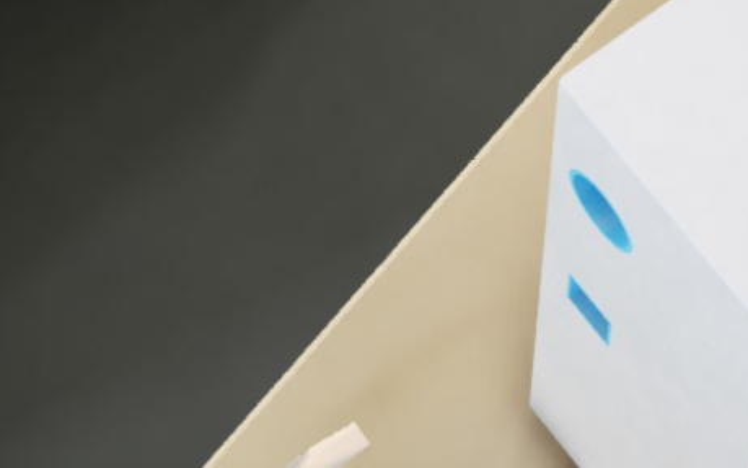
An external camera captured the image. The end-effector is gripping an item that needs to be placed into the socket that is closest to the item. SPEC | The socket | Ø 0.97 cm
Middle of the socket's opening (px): x=600, y=211
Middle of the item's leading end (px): x=361, y=434
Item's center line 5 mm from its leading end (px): x=324, y=458
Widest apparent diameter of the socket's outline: 90 px
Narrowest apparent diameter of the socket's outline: 22 px
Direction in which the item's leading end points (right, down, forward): [0.80, -0.48, 0.35]
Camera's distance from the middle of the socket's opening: 57.0 cm
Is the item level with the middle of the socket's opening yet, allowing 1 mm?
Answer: No
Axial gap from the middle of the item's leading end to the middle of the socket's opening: 34 mm
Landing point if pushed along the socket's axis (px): x=611, y=255
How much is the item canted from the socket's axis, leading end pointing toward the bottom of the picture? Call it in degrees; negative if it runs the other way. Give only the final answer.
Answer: 3
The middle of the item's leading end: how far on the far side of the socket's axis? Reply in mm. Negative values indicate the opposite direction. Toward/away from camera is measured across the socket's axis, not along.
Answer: 7
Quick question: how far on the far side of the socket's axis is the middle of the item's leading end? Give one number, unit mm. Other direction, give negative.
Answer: 7
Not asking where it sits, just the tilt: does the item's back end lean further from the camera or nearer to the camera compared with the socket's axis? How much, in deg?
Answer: Nearer, 7 degrees
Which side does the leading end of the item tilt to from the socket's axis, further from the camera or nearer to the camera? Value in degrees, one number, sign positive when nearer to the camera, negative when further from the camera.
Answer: -7
